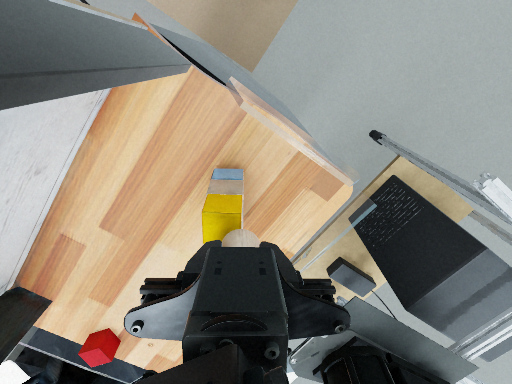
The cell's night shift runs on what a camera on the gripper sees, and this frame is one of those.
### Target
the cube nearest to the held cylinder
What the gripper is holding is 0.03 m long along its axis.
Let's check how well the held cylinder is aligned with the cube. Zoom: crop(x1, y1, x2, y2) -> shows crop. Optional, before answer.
crop(170, 160, 320, 310)
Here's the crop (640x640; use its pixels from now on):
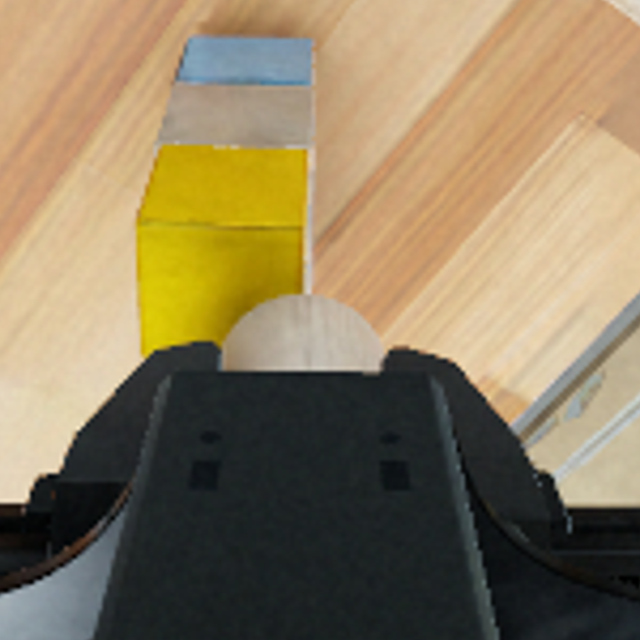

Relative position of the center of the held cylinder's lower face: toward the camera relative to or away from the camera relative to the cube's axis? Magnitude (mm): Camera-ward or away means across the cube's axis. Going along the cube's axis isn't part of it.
Away, 9.5 mm

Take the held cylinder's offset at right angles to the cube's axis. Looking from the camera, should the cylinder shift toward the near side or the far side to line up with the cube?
Near side

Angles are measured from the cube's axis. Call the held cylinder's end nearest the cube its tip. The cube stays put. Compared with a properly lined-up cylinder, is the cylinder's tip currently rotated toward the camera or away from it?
The tip is rotated 11° away from the camera.

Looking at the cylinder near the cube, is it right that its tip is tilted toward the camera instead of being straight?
No
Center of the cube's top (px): x=219, y=296
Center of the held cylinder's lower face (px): x=302, y=372
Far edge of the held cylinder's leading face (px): x=294, y=448
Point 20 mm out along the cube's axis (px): x=208, y=367
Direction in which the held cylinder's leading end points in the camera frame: [-0.05, -0.25, 0.97]
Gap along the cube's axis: 6.4 mm
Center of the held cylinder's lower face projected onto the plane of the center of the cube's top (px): x=303, y=349
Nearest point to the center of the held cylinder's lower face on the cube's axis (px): x=216, y=317
